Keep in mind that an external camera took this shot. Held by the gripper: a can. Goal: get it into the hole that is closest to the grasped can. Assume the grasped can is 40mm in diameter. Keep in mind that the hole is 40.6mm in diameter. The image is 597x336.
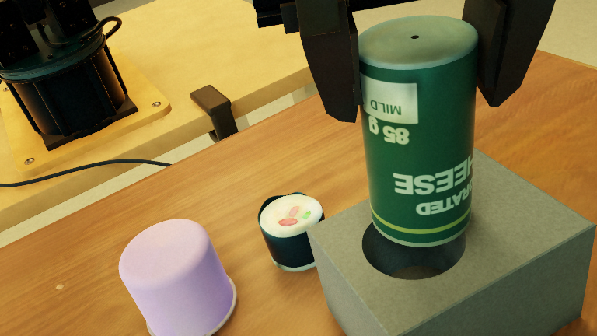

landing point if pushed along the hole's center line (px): (420, 217)
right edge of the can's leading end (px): (470, 211)
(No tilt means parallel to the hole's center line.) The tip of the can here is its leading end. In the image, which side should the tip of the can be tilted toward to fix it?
Right
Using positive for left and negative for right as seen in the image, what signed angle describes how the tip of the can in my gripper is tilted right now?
3°
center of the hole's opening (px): (412, 240)
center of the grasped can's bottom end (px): (420, 213)
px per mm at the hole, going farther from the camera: 1.8
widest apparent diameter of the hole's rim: 104 px
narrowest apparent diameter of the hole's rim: 74 px
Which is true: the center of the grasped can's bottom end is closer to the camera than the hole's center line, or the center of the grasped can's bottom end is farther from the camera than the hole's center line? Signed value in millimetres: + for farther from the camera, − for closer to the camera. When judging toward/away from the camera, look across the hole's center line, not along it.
12.7
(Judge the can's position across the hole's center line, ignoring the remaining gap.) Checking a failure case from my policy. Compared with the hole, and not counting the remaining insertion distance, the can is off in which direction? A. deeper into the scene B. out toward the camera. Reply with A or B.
A
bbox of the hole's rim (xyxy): [361, 206, 465, 279]
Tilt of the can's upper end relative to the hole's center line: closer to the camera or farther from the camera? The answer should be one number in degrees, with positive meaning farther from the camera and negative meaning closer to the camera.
1
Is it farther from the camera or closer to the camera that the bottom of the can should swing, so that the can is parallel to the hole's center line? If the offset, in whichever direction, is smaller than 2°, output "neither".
neither
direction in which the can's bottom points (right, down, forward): [0.16, 0.80, 0.58]
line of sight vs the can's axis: 48°
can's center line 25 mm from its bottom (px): (418, 165)
